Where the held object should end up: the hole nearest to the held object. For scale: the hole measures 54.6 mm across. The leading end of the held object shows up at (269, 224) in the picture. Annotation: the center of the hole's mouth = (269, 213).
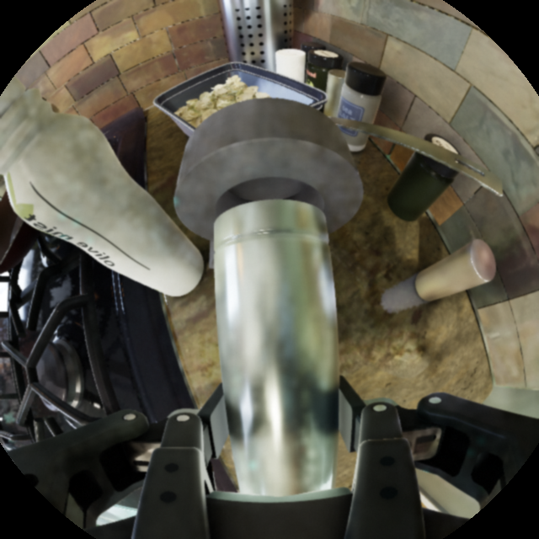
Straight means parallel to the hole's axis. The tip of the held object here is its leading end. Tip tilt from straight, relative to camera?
8° toward the camera.

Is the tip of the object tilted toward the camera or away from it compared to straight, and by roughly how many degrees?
Toward the camera, 8°

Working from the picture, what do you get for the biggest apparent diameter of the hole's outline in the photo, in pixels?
110 px

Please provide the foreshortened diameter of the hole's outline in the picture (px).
59 px

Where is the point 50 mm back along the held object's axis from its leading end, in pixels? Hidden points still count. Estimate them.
(277, 329)

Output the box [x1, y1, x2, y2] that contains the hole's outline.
[214, 177, 323, 236]

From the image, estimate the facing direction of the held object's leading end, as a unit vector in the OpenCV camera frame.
[-0.07, -0.98, 0.17]

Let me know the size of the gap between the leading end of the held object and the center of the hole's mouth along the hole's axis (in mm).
7 mm

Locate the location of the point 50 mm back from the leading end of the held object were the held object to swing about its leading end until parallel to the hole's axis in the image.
(276, 330)

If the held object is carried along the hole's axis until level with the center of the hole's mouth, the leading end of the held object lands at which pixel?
(269, 213)

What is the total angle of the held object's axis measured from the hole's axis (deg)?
8°
